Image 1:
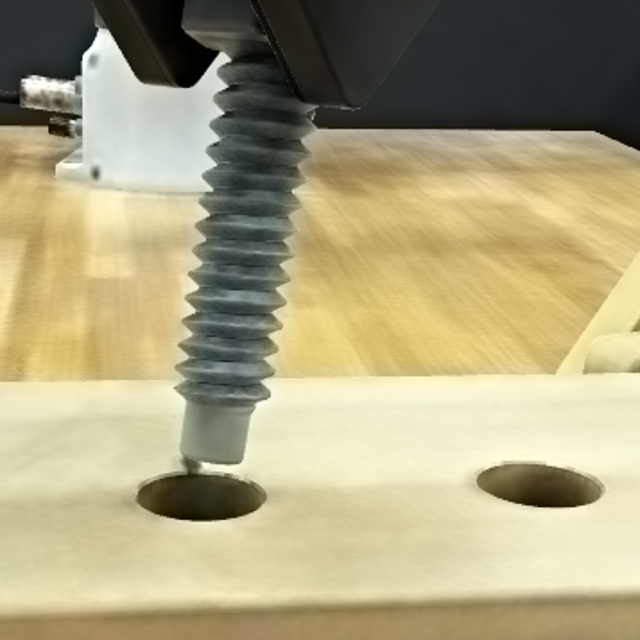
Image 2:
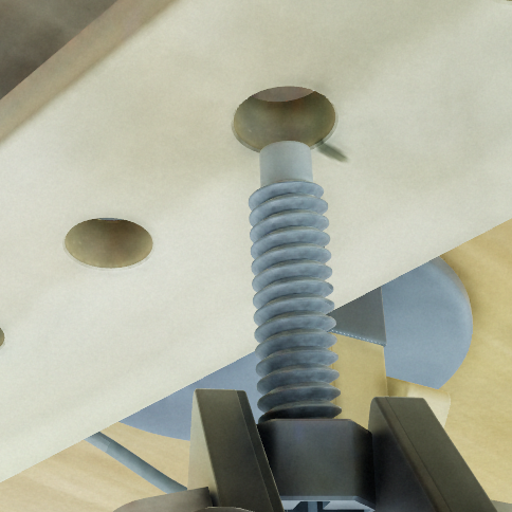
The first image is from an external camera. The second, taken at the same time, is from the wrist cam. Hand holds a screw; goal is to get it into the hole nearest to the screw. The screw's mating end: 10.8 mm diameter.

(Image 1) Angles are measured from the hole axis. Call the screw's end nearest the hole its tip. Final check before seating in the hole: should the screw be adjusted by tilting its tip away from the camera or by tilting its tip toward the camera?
It should be adjusted by tilting its tip 12° away from the camera.

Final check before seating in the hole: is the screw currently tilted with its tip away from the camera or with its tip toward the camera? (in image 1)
It is tilted with its tip 12° toward the camera.

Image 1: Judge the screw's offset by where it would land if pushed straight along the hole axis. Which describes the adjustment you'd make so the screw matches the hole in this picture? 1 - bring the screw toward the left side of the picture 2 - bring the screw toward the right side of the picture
1

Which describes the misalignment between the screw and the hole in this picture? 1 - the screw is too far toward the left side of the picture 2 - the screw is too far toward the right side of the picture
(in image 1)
2

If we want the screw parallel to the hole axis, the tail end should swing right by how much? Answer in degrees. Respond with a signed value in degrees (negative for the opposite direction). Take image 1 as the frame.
-8

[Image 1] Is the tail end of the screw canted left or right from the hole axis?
right

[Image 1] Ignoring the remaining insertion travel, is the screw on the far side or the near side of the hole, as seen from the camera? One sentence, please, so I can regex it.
It is on the far side.

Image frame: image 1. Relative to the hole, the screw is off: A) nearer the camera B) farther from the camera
B

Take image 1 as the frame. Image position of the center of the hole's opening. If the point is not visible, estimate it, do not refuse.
[200, 495]

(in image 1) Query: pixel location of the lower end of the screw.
[210, 459]

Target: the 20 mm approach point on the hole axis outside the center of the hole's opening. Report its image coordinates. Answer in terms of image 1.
[202, 314]

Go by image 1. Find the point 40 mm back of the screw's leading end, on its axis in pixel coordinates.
[273, 62]

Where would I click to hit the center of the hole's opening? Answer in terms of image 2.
[284, 121]

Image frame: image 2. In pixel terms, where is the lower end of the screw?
[284, 150]

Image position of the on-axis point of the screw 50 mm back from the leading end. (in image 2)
[304, 502]

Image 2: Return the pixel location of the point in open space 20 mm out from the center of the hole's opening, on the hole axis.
[291, 236]

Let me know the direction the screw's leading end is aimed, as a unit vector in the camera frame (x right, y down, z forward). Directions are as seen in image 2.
[-0.01, -0.95, 0.32]

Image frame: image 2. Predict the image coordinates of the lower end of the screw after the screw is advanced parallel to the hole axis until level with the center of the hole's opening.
[283, 130]

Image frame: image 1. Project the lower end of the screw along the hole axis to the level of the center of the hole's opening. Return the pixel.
[210, 490]

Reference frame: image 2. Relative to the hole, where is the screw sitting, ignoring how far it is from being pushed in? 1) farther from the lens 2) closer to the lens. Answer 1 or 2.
1

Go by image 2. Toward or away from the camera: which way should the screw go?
Toward the camera

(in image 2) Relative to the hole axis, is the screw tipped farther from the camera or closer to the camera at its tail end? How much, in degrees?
farther, 14°
